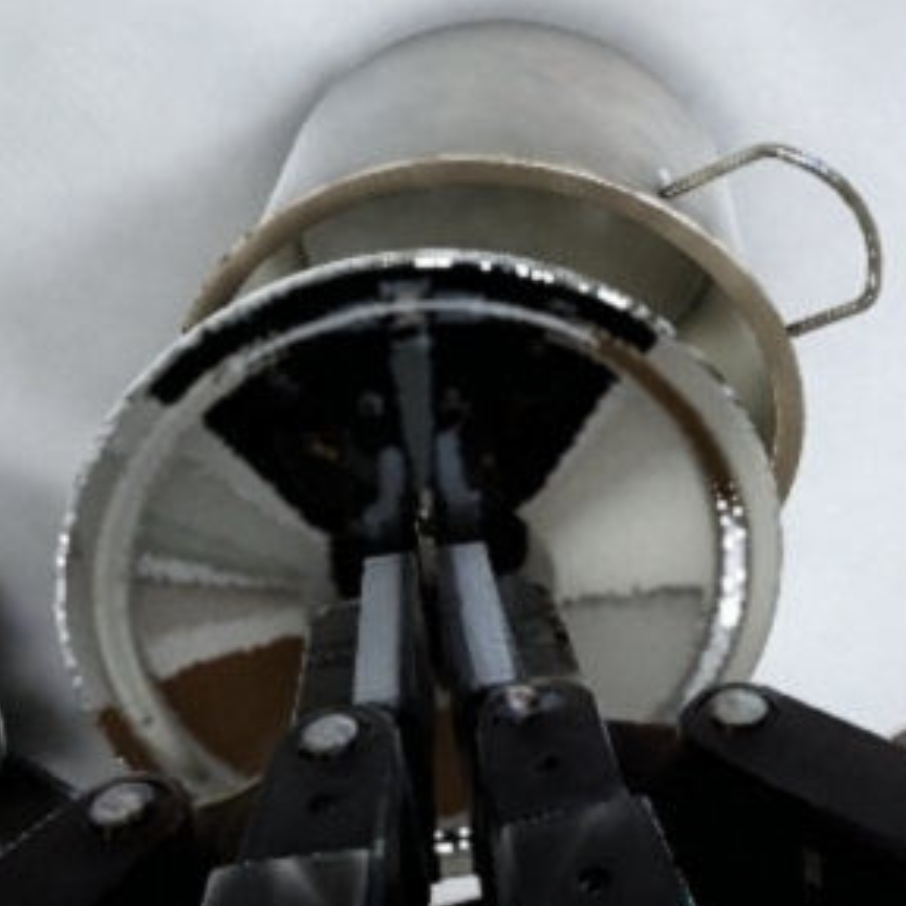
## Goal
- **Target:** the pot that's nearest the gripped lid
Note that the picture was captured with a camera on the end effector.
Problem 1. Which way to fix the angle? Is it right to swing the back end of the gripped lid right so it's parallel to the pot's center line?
no
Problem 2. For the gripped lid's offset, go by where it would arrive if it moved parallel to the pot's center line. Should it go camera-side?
Yes.
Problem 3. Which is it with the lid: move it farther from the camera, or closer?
Move it closer to the camera, 6.9 mm.
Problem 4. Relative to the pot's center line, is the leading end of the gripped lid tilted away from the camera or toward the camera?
away
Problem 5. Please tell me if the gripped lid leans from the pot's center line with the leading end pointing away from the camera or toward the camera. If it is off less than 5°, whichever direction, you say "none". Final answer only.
away
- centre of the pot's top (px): (486, 438)
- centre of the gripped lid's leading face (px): (431, 583)
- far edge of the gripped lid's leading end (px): (409, 871)
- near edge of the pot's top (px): (520, 158)
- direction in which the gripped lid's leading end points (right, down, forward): [-0.12, -0.28, 0.95]
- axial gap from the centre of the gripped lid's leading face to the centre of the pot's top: 23.6 mm
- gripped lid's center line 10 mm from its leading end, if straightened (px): (423, 641)
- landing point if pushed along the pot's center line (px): (446, 468)
